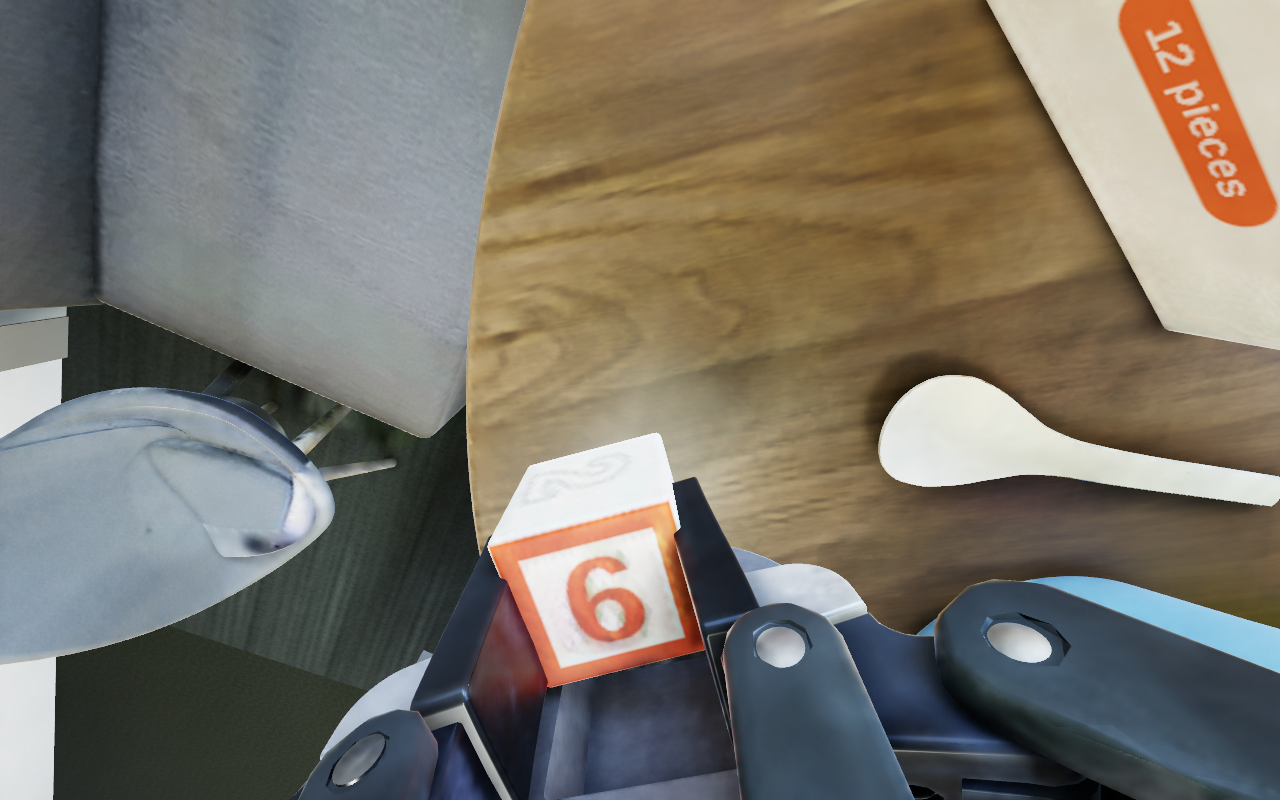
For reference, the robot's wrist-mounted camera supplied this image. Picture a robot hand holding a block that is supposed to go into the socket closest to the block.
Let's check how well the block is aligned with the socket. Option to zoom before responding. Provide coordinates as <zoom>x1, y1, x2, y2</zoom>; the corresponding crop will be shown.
<zoom>400, 290, 910, 800</zoom>
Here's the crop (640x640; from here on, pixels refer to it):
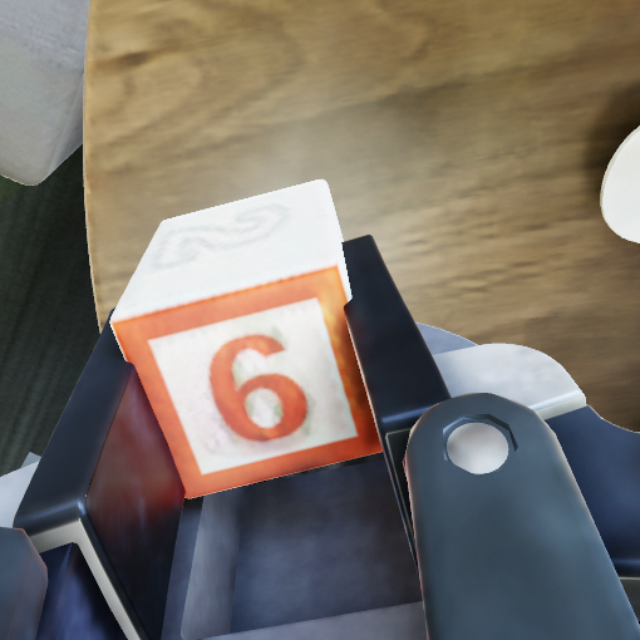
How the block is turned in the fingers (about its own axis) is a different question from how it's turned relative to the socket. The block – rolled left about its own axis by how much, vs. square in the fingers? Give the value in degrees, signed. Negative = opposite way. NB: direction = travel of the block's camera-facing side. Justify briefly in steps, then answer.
Across its leading end, its midline runs from [199, 420] to [378, 377]
Square in the fingers, that would run from [199, 423] to [377, 374]
So it's rolled about 3° left
Final answer: 3
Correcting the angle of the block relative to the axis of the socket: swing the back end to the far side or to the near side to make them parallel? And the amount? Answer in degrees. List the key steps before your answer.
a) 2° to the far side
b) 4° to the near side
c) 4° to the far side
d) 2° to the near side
If it were straight, the block would be seen about 48° from end-on
It's seen about 52° from end-on
Its back end leans 52 - 48 = 4° to the far side, so its leading end points to the near side
Final answer: b
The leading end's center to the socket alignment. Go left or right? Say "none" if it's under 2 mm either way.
none
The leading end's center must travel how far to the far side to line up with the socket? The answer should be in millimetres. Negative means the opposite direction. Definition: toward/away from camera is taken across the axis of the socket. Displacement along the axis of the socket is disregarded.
-11.6
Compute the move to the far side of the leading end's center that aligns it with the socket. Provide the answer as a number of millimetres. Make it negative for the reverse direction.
-11.6
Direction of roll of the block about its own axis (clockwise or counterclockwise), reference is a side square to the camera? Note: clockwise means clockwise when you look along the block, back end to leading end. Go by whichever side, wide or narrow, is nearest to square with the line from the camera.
clockwise
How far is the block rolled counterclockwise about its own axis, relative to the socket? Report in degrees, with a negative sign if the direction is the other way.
2
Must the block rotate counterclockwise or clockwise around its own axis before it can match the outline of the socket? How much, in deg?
2° clockwise
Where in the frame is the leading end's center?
[288, 399]
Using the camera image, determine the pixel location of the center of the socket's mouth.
[315, 484]
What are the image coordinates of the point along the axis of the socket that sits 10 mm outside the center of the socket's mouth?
[299, 432]
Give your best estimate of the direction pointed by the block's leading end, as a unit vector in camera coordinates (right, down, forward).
[0.26, 0.93, 0.26]
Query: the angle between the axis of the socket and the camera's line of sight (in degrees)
40
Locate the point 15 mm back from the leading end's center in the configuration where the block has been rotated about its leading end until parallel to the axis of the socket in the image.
[265, 323]
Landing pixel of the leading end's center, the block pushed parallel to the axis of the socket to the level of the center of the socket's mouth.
[296, 424]
